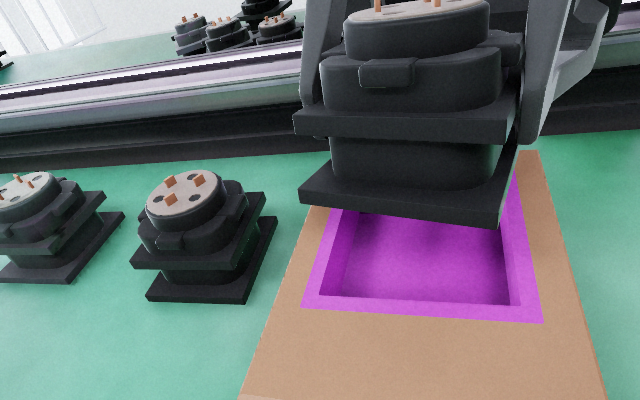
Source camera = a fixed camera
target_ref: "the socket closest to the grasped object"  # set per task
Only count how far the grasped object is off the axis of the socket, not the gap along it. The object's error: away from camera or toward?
Away from the camera.

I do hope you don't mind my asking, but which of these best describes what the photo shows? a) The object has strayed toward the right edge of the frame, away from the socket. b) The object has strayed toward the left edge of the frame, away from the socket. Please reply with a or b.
a

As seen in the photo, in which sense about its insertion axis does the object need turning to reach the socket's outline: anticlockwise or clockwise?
anticlockwise

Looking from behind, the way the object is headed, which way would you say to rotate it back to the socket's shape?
Counterclockwise.

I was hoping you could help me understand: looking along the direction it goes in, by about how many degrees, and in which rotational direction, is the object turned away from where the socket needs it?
13° clockwise

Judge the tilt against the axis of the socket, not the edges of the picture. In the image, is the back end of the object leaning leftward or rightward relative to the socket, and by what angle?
Rightward, 3°

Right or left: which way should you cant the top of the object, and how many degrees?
Left, 3 degrees

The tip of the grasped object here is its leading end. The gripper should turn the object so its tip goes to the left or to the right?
So the tip goes to the right.

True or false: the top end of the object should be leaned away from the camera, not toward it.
False

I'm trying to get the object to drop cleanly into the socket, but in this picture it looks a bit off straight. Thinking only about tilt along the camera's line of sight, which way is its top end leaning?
Away from the camera

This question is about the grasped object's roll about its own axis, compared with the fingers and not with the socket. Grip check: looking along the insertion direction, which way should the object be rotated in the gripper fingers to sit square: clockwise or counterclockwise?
Counterclockwise
